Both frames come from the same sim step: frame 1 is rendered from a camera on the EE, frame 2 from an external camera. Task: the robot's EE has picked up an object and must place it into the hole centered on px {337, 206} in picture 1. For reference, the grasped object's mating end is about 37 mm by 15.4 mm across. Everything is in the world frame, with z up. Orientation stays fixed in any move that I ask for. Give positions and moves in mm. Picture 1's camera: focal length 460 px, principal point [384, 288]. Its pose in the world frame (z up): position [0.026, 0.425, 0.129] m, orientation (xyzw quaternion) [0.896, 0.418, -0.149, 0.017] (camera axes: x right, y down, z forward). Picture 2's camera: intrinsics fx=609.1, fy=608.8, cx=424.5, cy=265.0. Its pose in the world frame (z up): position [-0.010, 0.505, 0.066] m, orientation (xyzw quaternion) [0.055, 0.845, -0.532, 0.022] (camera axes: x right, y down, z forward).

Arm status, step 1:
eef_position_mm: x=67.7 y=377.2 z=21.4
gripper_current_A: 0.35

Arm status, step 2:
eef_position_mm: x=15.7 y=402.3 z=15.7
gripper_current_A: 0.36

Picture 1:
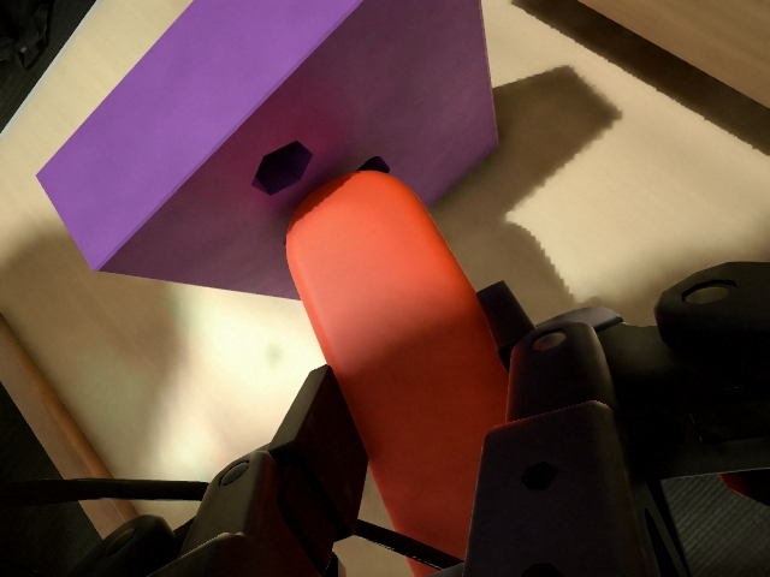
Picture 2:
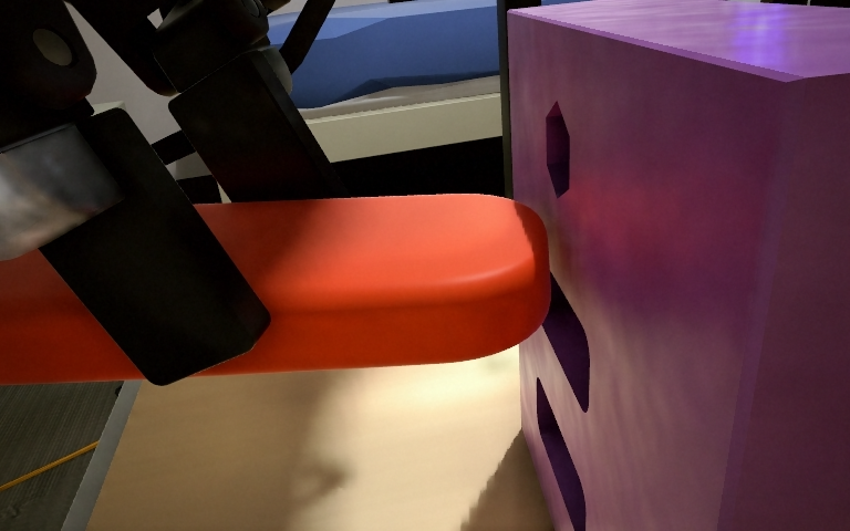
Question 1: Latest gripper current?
0.36 A
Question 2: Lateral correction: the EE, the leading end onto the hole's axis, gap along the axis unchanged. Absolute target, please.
x=15.7 y=398.6 z=1.9
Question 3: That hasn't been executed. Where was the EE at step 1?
x=67.7 y=377.2 z=21.4
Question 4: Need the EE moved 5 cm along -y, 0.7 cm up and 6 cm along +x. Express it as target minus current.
x=60.0 y=-50.0 z=7.0
